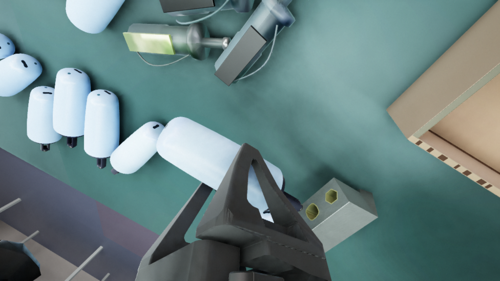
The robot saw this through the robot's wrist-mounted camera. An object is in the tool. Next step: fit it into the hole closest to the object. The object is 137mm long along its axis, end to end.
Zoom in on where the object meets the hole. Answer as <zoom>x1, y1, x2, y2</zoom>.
<zoom>260, 170, 360, 270</zoom>
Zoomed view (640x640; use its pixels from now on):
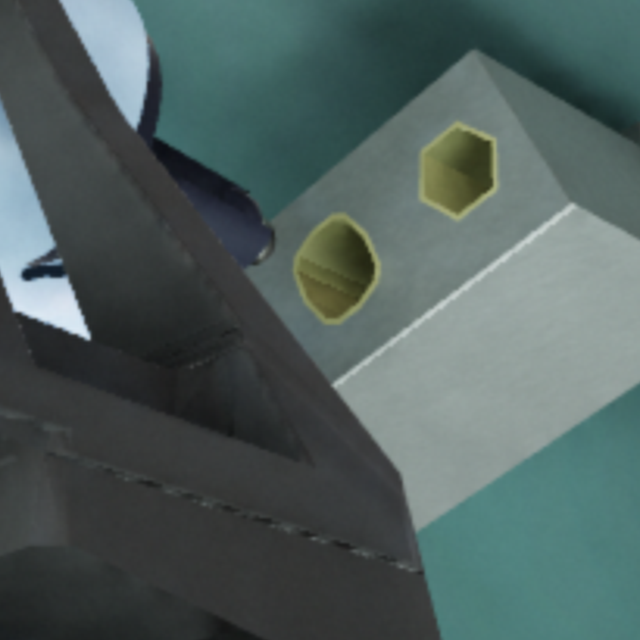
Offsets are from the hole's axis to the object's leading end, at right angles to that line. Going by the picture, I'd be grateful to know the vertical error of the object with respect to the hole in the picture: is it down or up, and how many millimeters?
Down, 1.4 mm
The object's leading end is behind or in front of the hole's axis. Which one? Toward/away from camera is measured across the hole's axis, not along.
behind
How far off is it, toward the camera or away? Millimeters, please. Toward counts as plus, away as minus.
-2.1 mm
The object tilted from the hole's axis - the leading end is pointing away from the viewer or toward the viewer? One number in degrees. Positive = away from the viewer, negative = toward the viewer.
0
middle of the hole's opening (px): (335, 268)
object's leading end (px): (266, 248)
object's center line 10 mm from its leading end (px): (219, 221)
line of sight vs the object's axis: 46°
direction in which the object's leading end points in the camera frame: [0.77, 0.51, 0.39]
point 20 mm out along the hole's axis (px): (238, 224)
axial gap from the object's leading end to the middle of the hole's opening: 11.7 mm
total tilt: 4°
